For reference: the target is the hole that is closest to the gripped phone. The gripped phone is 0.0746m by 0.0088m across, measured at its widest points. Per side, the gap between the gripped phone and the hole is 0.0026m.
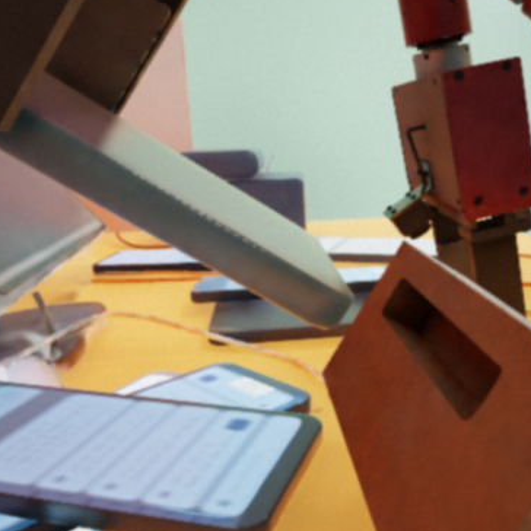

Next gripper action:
It's lined up and straight, so guide it straight in.

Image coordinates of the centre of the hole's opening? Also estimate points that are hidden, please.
(427, 334)

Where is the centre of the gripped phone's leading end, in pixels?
(327, 278)

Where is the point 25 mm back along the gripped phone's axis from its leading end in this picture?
(240, 227)

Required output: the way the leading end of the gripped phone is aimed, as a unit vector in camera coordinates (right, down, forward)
[0.82, 0.50, 0.27]

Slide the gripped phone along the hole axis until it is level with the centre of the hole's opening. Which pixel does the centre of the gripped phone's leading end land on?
(427, 334)
